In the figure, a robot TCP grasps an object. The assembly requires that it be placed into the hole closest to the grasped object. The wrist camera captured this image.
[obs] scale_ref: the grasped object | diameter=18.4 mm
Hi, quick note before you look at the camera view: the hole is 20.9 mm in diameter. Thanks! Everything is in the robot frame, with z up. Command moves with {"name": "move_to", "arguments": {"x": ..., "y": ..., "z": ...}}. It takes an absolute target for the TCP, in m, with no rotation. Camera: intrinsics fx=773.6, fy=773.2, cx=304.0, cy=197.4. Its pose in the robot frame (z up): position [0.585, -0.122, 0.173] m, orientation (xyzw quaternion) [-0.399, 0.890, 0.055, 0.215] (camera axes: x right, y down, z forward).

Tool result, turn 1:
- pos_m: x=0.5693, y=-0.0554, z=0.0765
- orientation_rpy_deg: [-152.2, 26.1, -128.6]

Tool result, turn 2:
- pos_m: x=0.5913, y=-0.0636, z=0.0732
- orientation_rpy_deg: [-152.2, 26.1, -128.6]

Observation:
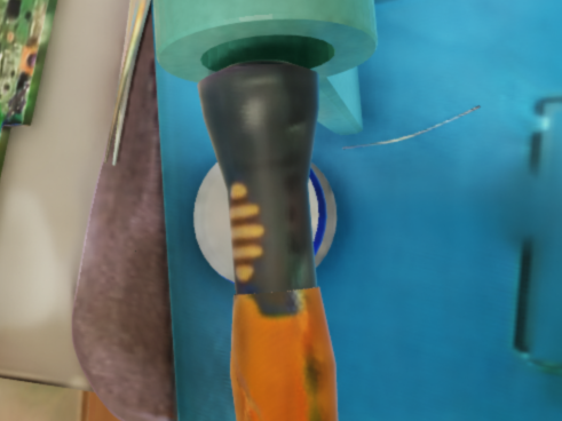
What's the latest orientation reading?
[-152.2, 26.1, -128.6]
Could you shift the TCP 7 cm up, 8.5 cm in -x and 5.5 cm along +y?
{"name": "move_to", "arguments": {"x": 0.5063, "y": -0.0086, "z": 0.1432}}
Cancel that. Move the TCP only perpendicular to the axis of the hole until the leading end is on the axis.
{"name": "move_to", "arguments": {"x": 0.5913, "y": -0.0637, "z": 0.0695}}
